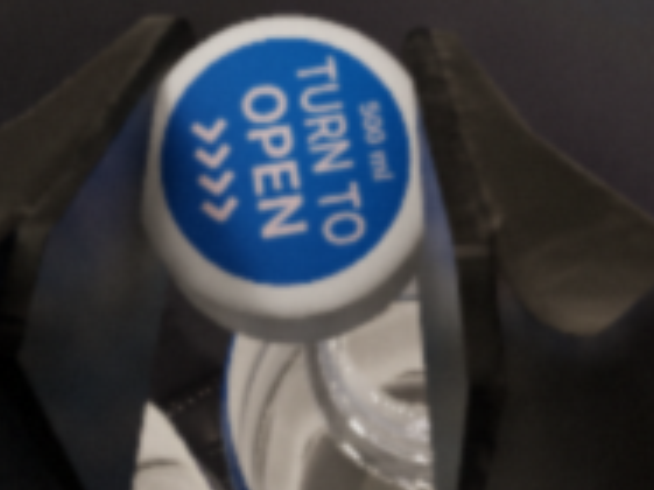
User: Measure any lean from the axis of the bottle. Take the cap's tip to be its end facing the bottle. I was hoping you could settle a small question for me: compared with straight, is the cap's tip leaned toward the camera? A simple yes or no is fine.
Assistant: No

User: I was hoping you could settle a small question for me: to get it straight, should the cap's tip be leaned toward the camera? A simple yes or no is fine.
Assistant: Yes

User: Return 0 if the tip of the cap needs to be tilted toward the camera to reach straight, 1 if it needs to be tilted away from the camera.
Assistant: 0

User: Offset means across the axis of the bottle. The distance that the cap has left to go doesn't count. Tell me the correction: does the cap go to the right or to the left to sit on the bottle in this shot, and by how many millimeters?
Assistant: To the right, 13.4 millimeters

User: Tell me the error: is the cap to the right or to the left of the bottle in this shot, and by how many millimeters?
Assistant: To the left, 13.4 millimeters

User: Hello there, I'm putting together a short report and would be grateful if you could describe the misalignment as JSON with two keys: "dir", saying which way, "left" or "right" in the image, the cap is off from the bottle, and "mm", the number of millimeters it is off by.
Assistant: {"dir": "left", "mm": 13.4}

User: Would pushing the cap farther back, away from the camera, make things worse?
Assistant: Yes
